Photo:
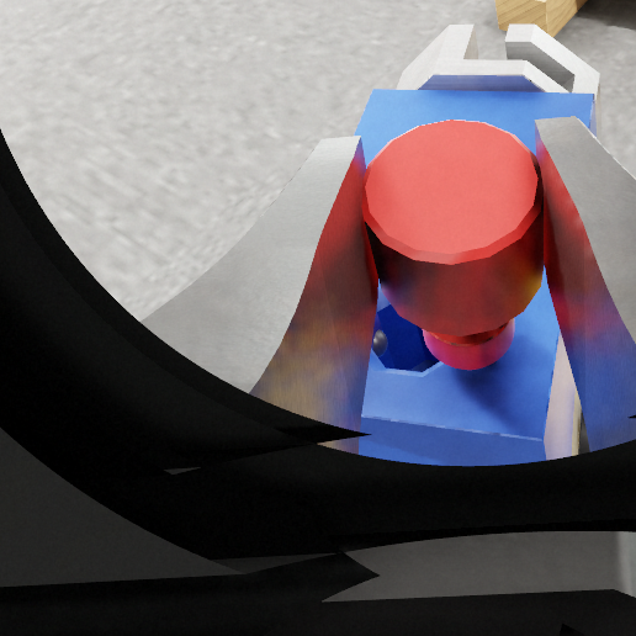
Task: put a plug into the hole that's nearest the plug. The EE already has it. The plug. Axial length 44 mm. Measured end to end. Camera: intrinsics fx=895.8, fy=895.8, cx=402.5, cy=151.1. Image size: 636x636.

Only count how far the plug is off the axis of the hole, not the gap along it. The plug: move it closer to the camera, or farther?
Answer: Farther

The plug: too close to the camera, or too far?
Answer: Too close

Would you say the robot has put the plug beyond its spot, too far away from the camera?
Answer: No

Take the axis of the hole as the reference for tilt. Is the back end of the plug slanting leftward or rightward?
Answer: It slants rightward.

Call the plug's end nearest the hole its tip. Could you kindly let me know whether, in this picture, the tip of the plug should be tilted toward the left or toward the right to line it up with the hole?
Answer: The tip should be tilted toward the right.

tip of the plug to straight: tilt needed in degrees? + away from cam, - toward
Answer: -7°

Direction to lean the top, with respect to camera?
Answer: Away from the camera.

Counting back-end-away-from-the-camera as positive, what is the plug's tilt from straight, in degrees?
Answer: -7 degrees

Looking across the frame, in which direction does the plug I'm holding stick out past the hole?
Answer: To the right.
